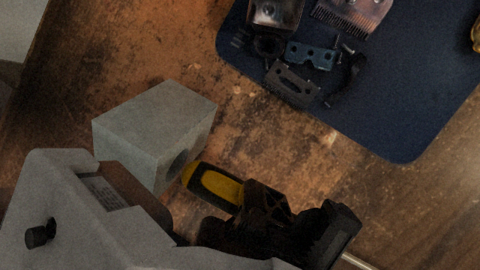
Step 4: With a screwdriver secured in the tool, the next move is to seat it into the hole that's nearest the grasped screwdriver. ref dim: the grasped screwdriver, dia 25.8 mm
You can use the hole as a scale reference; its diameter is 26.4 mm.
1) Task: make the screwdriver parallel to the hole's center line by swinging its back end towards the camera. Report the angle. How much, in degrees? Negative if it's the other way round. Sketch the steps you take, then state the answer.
If it were straight, the screwdriver would be seen about 76° from end-on
It's seen about 80° from end-on
Its back end leans 80 - 76 = 4° away from the camera, so its leading end points towards the camera
Final answer: 4

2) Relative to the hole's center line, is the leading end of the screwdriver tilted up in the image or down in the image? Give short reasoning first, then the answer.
Leading end at (183, 168)
50 mm back along its center line: (244, 201)
If it were straight, that would be at (243, 204)
The difference has a component of 2.9 px up in the image
At about 1.46 px/mm, that's 2.9 / 1.46 = 2.0 mm
Its back end leans asin(2.0 / 50) = 2° that way, so its leading end points down in the image
Final answer: Down
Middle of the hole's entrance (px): (177, 165)
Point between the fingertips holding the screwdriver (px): (248, 199)
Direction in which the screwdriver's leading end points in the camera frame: [-0.88, -0.47, 0.03]
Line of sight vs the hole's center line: 75 degrees
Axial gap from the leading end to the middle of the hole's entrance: 2.3 mm
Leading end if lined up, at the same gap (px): (180, 166)
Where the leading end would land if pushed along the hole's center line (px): (180, 167)
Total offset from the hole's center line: 9.8 mm
